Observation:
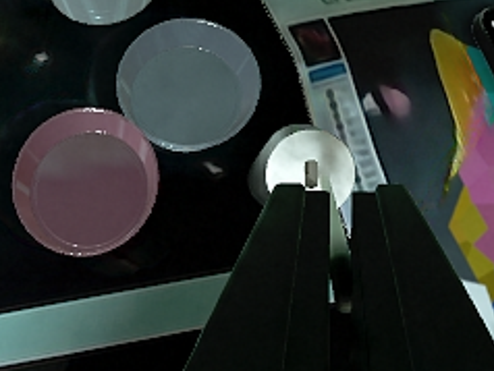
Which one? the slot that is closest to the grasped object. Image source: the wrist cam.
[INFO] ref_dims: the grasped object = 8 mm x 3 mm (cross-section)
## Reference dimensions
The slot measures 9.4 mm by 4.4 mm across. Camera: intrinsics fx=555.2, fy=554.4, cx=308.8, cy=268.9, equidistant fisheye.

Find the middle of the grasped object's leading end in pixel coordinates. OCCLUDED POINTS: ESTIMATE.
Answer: (326, 187)
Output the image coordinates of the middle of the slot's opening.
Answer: (311, 174)
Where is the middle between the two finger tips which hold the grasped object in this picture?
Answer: (339, 266)
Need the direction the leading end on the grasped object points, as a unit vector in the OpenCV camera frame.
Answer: [0.01, -0.25, 0.97]
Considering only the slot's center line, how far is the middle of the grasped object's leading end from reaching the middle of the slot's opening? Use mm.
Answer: Can't tell exactly when looking along the axis: roughly 0 to 17 mm. A look from the side would settle it.
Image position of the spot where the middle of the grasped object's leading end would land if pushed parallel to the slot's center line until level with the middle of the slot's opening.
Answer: (322, 184)
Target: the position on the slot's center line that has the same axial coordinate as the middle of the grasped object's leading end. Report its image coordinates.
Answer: (313, 177)
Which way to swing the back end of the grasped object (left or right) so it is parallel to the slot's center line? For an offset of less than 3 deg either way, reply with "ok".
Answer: Right
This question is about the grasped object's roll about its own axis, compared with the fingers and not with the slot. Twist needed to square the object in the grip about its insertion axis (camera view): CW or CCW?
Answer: CW
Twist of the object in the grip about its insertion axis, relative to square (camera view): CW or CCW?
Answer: CCW
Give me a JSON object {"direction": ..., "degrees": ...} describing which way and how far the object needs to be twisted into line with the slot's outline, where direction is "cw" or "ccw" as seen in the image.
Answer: {"direction": "cw", "degrees": 10}
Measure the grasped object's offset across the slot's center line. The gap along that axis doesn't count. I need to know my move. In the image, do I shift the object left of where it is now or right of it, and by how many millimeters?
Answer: Left of it, 4 mm
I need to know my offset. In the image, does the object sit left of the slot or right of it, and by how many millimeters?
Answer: Right of it, 4 mm
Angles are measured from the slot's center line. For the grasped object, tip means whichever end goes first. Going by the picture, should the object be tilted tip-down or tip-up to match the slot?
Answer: tip-up
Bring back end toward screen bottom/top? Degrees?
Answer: Toward screen bottom, 3°
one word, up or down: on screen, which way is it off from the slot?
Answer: down
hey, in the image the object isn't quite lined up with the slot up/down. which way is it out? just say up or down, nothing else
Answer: down
